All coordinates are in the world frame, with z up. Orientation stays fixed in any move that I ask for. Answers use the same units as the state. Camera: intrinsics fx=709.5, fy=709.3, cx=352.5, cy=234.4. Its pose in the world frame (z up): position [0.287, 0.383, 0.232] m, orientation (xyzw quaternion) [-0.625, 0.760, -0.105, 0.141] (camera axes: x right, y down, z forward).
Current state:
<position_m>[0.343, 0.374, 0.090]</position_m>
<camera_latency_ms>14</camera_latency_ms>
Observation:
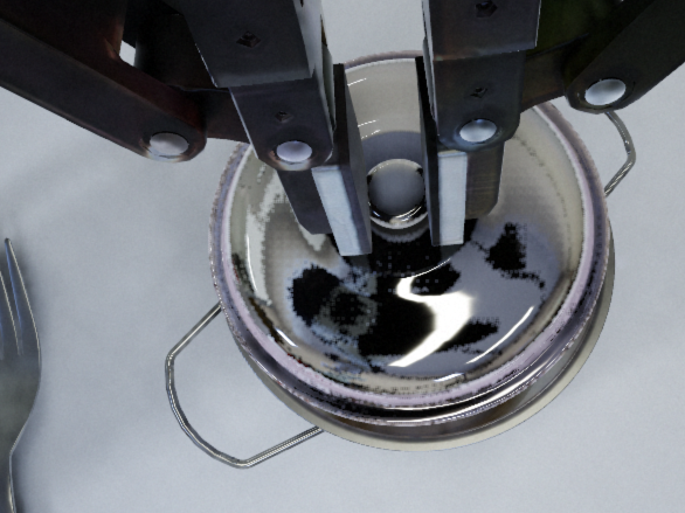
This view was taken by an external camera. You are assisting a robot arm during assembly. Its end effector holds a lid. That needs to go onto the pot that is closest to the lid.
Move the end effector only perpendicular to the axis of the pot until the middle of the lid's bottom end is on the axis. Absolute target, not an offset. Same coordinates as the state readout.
[0.338, 0.373, 0.090]
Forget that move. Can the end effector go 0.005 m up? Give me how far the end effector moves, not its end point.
[0.000, 0.000, 0.005]
